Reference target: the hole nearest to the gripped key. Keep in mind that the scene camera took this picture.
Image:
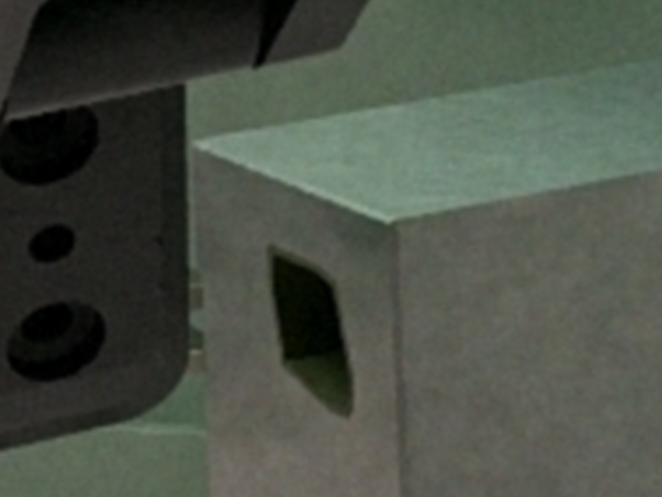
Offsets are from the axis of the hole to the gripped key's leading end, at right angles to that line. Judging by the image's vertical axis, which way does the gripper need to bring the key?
Down

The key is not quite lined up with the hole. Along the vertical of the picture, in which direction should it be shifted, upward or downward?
Downward

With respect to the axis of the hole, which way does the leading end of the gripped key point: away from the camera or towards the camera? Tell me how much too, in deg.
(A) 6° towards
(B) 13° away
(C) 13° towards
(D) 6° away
A

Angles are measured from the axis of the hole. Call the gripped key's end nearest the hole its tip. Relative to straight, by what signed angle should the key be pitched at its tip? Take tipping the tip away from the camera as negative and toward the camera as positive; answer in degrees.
-6°

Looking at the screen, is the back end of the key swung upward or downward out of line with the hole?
upward

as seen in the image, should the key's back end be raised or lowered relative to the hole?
it should be lowered.

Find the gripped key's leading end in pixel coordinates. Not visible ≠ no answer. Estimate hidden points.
(204, 315)

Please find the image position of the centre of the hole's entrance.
(310, 332)

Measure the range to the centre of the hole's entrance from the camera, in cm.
26.8 cm

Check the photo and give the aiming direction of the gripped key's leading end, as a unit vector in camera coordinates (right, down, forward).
[0.95, -0.04, 0.31]

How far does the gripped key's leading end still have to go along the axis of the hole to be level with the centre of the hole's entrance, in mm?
8 mm

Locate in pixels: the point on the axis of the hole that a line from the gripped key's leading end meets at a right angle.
(207, 352)

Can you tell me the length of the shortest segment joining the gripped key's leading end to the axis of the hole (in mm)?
3
